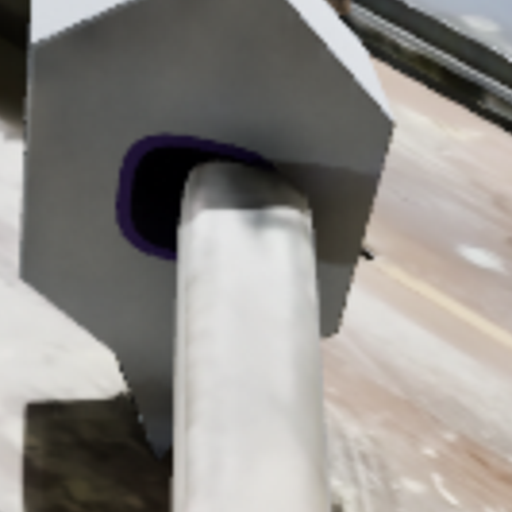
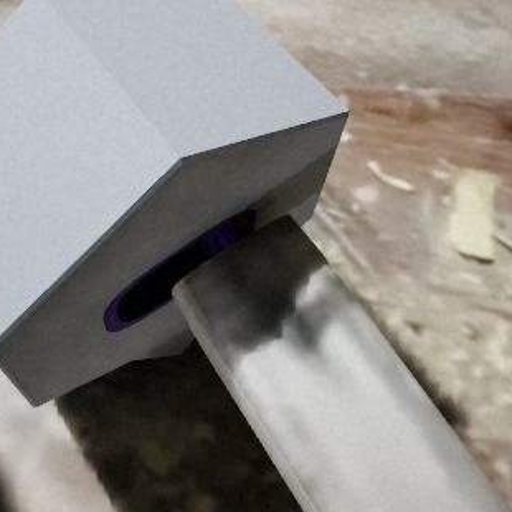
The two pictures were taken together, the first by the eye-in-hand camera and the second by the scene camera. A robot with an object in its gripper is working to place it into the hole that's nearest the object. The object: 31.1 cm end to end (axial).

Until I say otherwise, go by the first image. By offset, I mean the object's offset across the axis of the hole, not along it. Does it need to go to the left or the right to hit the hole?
left
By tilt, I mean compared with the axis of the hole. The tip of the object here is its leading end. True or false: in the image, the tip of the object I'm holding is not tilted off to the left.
True
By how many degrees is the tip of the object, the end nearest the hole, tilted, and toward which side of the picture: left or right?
5° to the right
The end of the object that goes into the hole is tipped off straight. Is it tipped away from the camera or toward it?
toward
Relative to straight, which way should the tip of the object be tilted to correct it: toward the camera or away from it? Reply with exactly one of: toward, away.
away
